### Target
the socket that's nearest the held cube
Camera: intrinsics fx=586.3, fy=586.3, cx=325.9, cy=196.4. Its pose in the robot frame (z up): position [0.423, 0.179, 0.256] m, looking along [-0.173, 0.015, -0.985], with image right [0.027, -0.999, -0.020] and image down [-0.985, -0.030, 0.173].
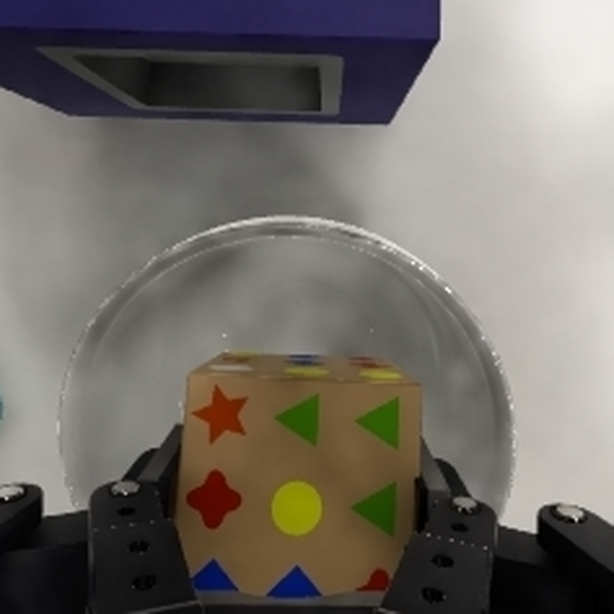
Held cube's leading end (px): (304, 361)
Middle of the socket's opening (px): (216, 88)
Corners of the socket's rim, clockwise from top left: (65, 54), (319, 61), (322, 111), (145, 106)
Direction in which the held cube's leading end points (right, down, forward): [0.03, -0.99, 0.17]
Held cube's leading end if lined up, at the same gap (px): (205, 358)
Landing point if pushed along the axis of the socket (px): (313, 91)
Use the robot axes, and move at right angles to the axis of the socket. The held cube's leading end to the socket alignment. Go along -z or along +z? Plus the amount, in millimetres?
Unclear from this view: somewhere between 5.0 mm -z and 6.0 mm +z. I'd look again from closer, or from another side.
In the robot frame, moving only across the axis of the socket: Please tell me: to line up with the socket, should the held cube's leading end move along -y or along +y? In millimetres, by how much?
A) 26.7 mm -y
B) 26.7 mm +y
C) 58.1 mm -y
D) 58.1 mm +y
B
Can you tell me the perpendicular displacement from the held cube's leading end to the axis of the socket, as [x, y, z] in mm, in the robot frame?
[0.2, 26.7, 1.0]
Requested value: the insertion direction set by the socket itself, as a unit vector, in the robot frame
[0.98, 0.00, -0.22]
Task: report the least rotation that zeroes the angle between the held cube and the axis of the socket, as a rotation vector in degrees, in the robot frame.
[0, -7, 0]
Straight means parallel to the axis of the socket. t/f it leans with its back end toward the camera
true
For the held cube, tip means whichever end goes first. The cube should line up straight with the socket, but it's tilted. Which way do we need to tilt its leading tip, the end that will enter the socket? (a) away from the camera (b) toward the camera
b
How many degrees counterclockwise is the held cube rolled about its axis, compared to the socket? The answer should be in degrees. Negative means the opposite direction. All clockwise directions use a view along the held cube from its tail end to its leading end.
-2
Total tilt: 7°
